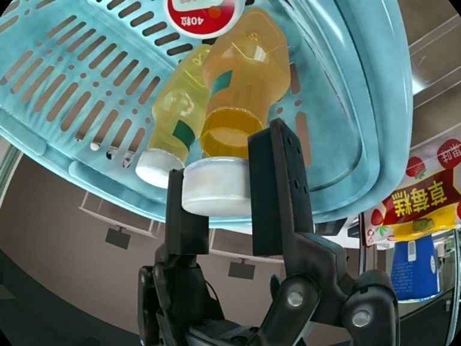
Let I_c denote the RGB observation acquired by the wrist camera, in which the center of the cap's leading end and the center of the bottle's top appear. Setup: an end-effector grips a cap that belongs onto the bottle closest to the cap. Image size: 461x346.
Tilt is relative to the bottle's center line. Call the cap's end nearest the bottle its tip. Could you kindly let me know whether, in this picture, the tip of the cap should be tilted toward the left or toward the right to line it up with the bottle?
The tip should be tilted toward the right.
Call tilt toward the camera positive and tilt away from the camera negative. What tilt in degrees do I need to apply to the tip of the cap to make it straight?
-3°
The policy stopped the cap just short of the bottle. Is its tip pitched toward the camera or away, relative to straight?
Its tip is pitched toward the camera.
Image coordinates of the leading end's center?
(224, 175)
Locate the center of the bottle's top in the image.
(229, 148)
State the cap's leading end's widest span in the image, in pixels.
81 px
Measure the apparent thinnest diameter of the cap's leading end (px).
33 px
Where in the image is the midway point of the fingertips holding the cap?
(224, 153)
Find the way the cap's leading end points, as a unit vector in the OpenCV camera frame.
[-0.01, -0.92, 0.40]
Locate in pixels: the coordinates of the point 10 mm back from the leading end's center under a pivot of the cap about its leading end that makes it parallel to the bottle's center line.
(220, 194)
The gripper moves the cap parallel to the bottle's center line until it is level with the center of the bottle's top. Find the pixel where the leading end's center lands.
(230, 148)
